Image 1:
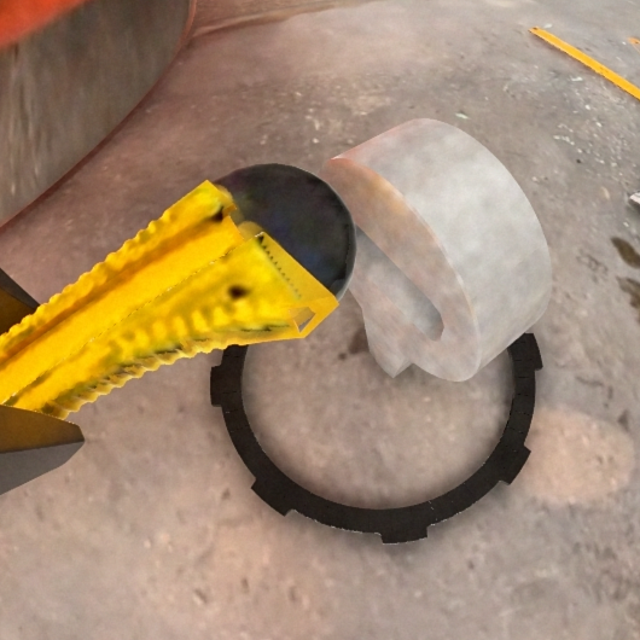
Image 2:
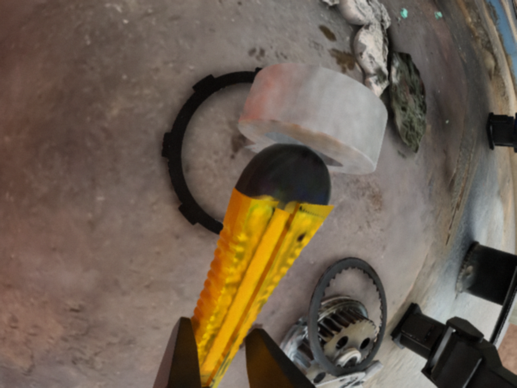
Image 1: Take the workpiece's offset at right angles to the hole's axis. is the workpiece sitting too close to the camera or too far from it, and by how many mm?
too close to the camera, 11.4 mm

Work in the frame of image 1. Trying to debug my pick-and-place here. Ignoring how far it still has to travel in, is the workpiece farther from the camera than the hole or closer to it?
Closer

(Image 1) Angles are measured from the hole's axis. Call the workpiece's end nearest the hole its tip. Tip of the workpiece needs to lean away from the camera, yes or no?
Yes

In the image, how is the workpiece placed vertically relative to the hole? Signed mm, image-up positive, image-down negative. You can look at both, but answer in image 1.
+21.7 mm
